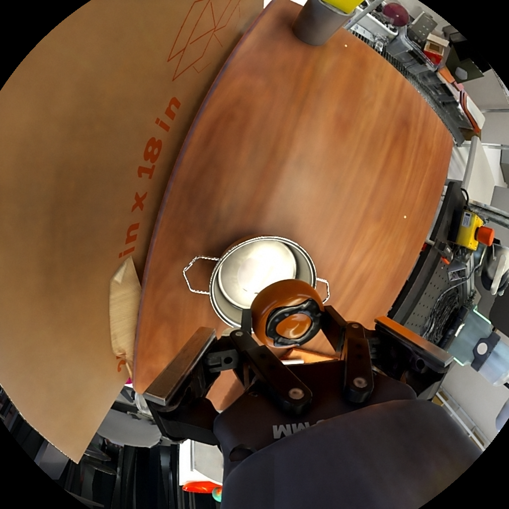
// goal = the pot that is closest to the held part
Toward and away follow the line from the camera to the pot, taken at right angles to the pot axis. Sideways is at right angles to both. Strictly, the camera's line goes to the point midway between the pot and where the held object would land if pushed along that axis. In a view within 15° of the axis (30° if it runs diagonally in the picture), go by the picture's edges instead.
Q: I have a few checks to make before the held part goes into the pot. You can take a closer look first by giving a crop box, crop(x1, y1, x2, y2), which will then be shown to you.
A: crop(170, 180, 380, 390)
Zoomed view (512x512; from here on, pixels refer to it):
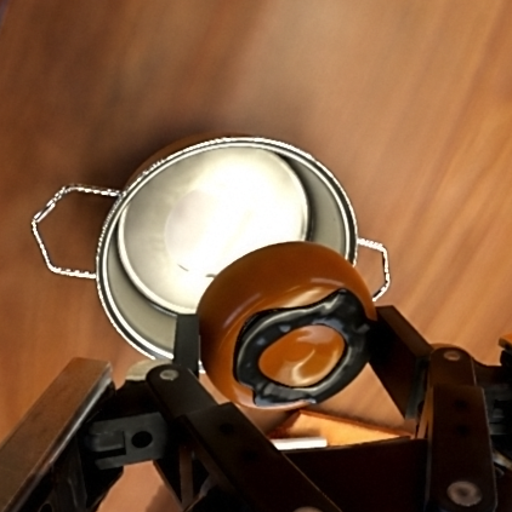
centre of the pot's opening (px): (233, 269)
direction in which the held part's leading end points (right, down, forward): [-0.18, -0.40, 0.90]
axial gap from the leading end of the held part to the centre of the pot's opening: 0.0157 m
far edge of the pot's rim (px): (276, 356)
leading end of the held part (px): (276, 309)
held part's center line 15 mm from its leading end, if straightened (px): (289, 334)
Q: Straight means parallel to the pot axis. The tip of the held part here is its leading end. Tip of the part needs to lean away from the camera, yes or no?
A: Yes
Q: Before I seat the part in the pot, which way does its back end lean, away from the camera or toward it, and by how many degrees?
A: Away from the camera, by 4.1 degrees.
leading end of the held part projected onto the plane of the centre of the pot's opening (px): (264, 286)
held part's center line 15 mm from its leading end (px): (289, 336)
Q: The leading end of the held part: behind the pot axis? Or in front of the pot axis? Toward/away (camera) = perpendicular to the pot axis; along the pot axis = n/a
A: behind
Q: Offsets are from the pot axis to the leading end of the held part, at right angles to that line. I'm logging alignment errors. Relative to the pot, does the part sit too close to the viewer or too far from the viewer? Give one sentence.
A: It sits too far from the viewer.
